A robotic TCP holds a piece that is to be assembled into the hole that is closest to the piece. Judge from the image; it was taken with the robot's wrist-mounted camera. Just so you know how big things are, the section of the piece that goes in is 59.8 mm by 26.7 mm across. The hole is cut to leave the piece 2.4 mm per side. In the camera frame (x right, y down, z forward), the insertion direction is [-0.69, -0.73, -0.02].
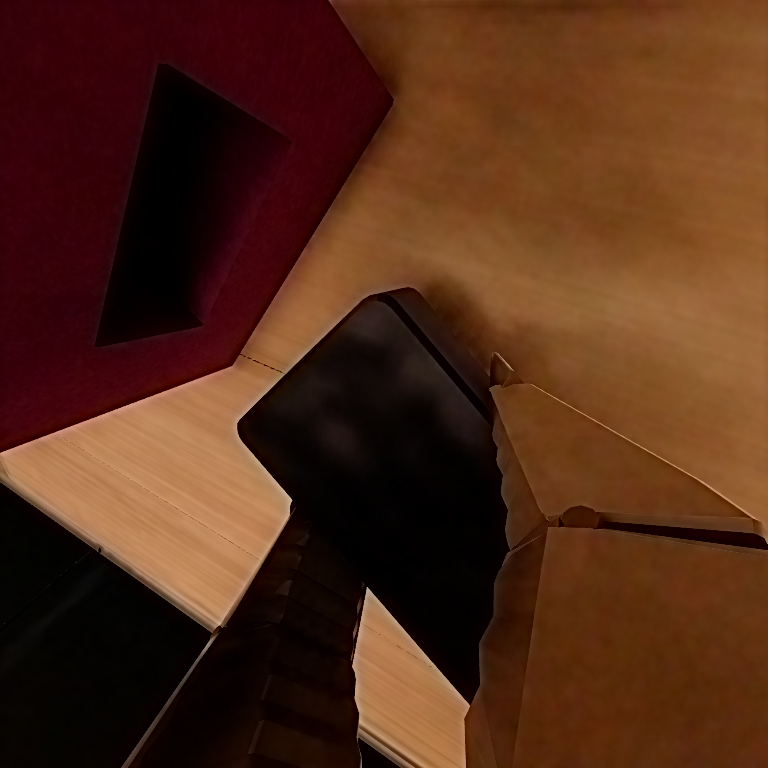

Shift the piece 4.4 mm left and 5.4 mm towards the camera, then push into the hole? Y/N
No. Swing the piece's tail end 3.4 degrees right and 4.4 degrees towards the camera, pivoting on its leading end. Then make that move, and slide it straight in.
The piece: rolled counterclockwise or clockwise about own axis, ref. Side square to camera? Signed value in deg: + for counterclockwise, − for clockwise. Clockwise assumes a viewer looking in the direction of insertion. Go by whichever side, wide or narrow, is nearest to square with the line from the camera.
+34.8
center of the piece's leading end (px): (317, 355)
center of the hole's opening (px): (190, 247)
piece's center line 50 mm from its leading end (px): (432, 492)
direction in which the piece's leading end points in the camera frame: [-0.63, -0.77, -0.09]
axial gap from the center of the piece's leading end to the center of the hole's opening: 39.4 mm
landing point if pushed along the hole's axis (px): (214, 247)
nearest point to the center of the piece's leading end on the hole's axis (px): (301, 363)
